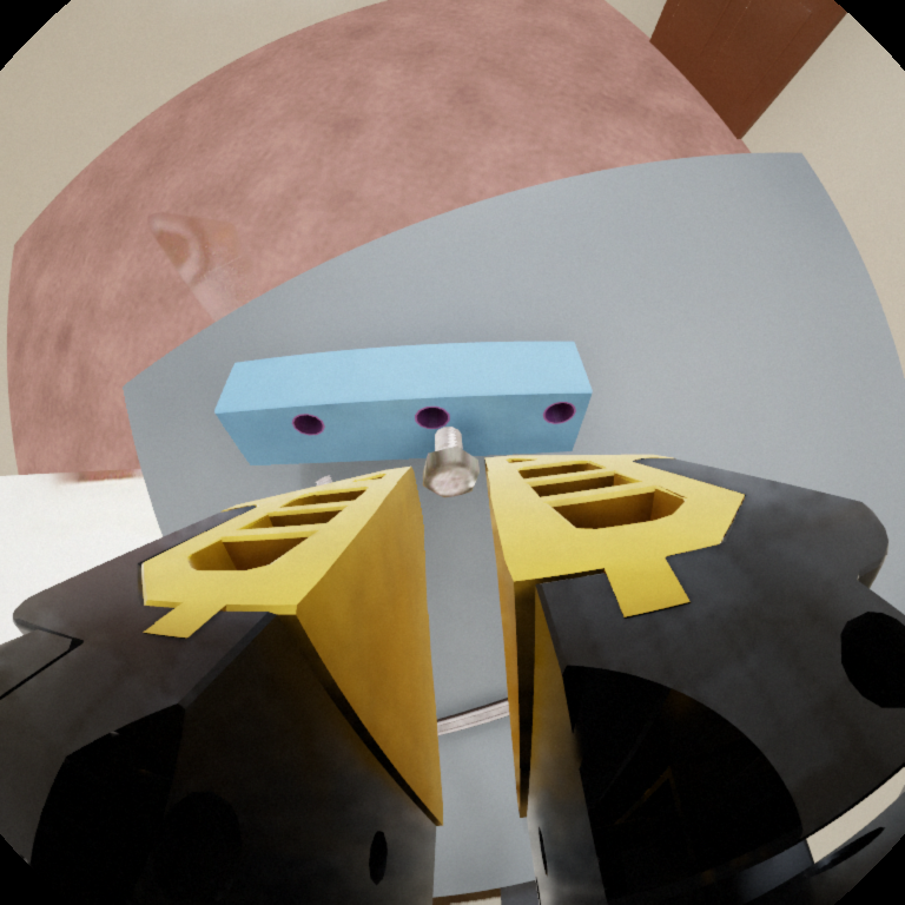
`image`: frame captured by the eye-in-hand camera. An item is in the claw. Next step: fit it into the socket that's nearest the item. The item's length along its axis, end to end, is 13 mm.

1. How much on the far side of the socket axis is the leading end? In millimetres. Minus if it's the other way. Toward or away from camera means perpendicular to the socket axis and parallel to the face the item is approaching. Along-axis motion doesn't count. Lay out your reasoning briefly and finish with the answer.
Leading end at [448, 437], socket at [432, 417]
Gap along the axis ≈ 2.7 mm
Pushed straight in, it lands at [447, 427]
Its miss has a component of 10.1 px further from the camera
Scale that way ≈ 2.91 px/mm
Offset = 10.1 / 2.91 = 3.5 mm
Answer: +3.5
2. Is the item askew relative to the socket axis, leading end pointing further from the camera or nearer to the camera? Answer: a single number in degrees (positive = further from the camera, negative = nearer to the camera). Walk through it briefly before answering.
Leading end at [448, 437]
10 mm back along its center line: [450, 470]
If it were straight, that would be at [449, 475]
The difference has a component of 4.8 px nearer to the camera
At about 2.66 px/mm, that's 4.8 / 2.66 = 1.8 mm
Its rear end leans asin(1.8 / 10) = 10° that way, so its leading end points further from the camera
Answer: +10
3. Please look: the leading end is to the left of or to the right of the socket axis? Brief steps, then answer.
Leading end at [448, 437], socket at [432, 417]
Gap along the axis ≈ 2.7 mm
Pushed straight in, it lands at [447, 427]
Its miss has a component of 15.2 px to the right
Scale that way ≈ 4.56 px/mm
Offset = 15.2 / 4.56 = 3.3 mm
Answer: right
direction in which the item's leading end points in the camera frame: [-0.05, -0.69, 0.72]
